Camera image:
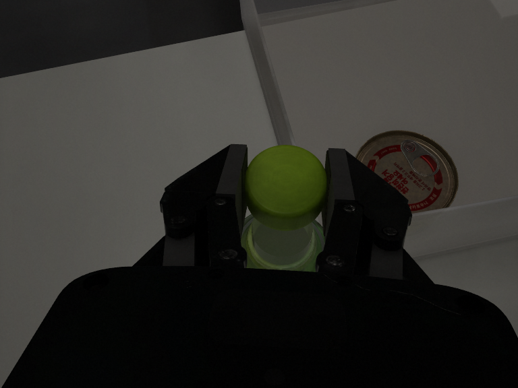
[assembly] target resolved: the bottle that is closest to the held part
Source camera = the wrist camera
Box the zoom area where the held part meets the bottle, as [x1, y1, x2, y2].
[190, 140, 350, 300]
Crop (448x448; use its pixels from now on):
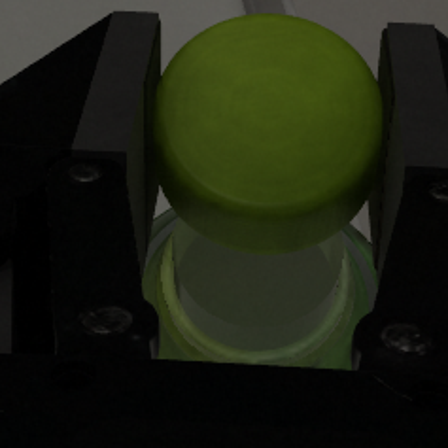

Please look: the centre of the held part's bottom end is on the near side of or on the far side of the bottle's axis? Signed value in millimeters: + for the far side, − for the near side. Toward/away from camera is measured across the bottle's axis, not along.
3.5

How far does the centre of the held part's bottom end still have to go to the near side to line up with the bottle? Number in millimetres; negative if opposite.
3.5
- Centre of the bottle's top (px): (257, 246)
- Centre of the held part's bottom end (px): (265, 150)
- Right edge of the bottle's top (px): (344, 253)
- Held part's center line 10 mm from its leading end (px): (267, 116)
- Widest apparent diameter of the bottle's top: 172 px
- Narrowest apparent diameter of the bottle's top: 159 px
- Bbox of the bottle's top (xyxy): [172, 168, 344, 328]
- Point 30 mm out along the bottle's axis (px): (264, 157)
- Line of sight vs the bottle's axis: 22°
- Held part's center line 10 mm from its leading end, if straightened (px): (268, 115)
